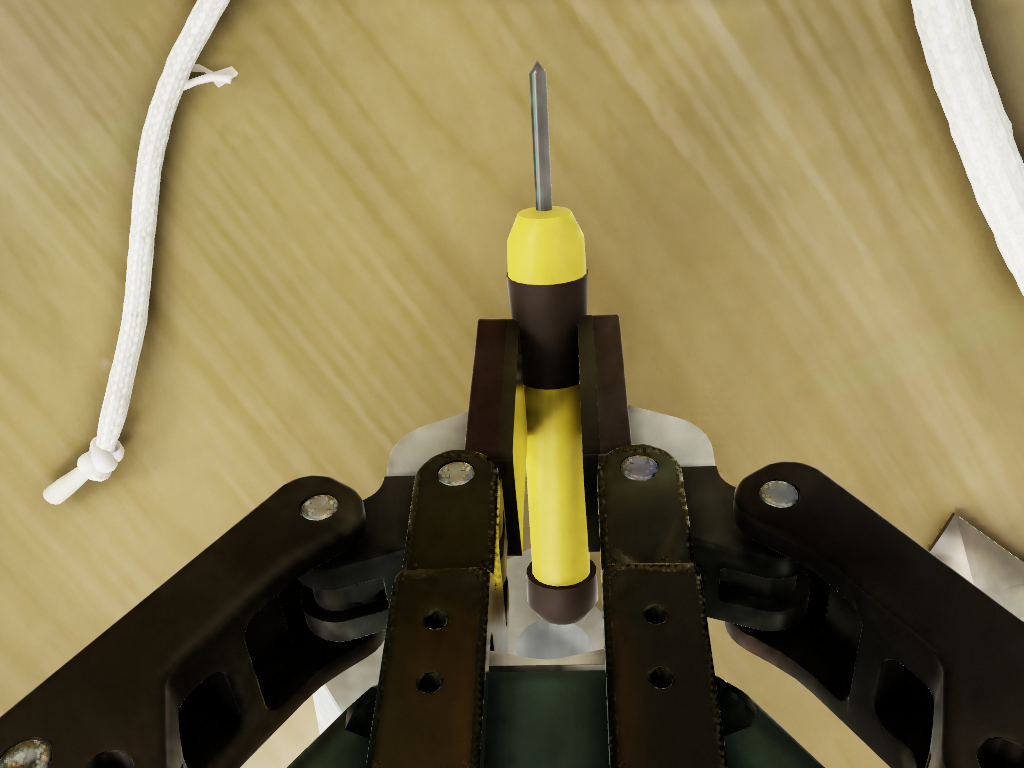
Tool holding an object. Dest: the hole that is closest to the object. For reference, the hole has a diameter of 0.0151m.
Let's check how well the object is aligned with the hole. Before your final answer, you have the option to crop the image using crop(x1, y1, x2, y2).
crop(400, 428, 740, 768)
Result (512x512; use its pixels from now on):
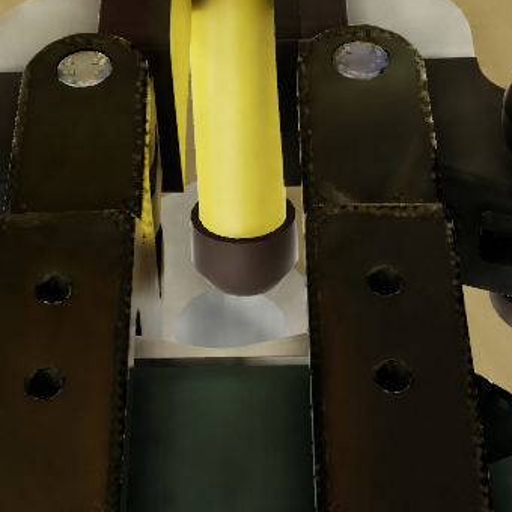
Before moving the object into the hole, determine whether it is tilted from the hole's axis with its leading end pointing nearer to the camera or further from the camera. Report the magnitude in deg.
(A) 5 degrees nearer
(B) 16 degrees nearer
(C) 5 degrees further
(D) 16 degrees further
B
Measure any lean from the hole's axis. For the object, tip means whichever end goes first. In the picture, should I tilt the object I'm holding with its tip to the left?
Yes
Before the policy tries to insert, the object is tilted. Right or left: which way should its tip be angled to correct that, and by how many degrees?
Left, 4 degrees
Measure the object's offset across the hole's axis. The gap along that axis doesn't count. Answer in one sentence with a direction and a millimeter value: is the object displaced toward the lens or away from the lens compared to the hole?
It is displaced 2.2 mm away from the lens.
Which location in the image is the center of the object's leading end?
(245, 274)
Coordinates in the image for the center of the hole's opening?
(231, 332)
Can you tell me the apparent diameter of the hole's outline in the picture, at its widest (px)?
114
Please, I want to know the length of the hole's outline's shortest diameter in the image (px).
92
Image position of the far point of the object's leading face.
(247, 248)
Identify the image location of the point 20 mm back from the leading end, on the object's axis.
(239, 139)
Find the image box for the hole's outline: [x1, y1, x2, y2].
[175, 287, 288, 379]
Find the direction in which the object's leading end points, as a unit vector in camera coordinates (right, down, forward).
[0.06, 0.92, 0.38]
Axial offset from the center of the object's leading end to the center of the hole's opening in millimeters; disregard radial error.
9.3 mm
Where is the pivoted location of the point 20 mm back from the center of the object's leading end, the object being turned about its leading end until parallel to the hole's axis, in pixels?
(250, 167)
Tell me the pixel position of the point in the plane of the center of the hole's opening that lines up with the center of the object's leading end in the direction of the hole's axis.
(243, 319)
